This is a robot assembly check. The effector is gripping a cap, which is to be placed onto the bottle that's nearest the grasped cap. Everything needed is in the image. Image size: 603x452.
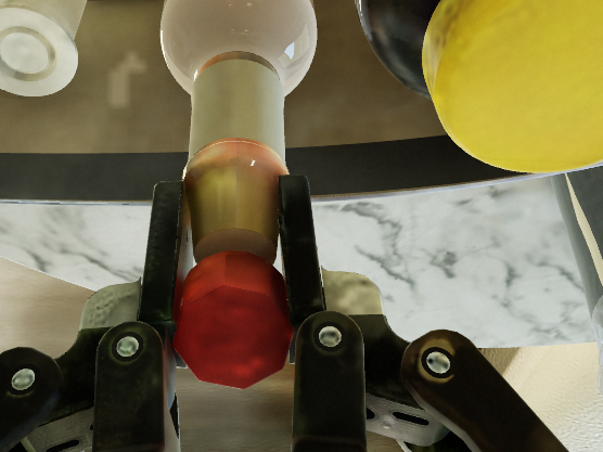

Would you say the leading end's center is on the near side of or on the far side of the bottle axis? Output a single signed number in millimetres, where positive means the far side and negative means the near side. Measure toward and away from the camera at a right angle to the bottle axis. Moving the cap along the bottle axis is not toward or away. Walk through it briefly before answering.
Leading end at (234, 299), bottle at (235, 255)
Gap along the axis ≈ 6.6 mm
Pushed straight on, it lands at (235, 274)
Its miss has a component of 19.1 px to the far side
Scale that way ≈ 2.84 px/mm
Offset = 19.1 / 2.84 = 6.7 mm
Answer: 6.7
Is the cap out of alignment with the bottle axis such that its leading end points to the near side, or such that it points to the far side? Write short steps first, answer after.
If it were straight, the cap would be seen about 55° from end-on
It's seen about 31° from end-on
Its tail end leans 55 - 31 = 24° to the near side, so its leading end points to the far side
Answer: Far side
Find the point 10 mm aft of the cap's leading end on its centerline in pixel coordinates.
(233, 325)
